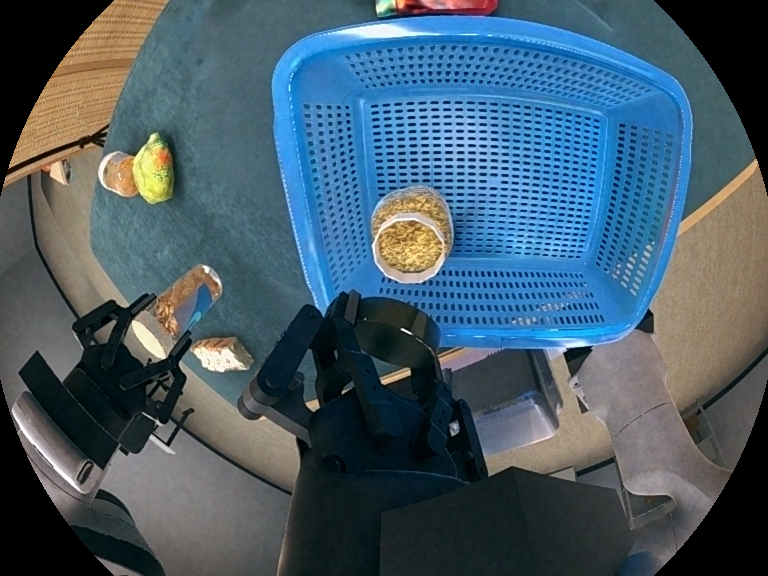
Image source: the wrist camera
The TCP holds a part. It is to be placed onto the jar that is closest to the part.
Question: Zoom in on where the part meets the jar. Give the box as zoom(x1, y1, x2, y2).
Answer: zoom(300, 190, 530, 420)
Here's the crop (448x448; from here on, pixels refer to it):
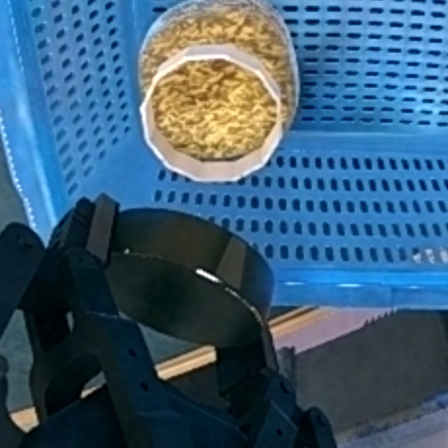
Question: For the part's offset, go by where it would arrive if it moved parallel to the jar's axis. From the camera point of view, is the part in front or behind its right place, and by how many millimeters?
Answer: Behind, 30.4 mm
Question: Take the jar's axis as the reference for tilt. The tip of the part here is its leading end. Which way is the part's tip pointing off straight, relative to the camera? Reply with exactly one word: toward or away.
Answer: toward
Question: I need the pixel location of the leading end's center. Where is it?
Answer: [188, 262]
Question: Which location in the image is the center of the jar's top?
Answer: [211, 122]
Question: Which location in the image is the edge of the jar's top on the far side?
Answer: [200, 181]
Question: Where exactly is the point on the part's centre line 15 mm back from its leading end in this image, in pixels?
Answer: [173, 299]
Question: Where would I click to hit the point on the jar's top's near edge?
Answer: [223, 55]
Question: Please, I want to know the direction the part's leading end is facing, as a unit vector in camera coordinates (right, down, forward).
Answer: [0.35, -0.76, 0.54]
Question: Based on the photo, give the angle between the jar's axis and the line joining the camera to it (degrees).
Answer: 26°
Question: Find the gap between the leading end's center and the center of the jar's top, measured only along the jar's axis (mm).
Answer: 50.9 mm
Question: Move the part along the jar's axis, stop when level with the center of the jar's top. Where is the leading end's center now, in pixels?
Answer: [203, 185]
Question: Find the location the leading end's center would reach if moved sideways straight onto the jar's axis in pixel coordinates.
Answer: [197, 190]
